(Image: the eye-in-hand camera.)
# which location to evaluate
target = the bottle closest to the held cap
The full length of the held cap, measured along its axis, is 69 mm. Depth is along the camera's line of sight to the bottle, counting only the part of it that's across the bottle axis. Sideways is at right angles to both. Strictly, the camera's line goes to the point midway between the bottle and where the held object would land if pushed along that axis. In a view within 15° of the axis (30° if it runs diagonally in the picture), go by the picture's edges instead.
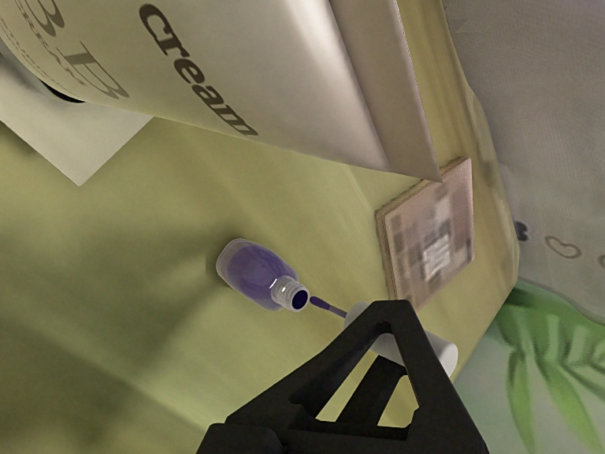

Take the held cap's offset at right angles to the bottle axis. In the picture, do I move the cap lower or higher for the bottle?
Move it lower in the picture.
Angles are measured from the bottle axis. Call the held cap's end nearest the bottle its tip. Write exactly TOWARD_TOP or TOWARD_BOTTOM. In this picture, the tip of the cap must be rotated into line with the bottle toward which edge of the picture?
TOWARD_TOP
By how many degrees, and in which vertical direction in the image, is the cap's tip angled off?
4° down
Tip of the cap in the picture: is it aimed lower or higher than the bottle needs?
lower
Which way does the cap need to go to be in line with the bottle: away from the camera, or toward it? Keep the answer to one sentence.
It needs to go toward the camera.
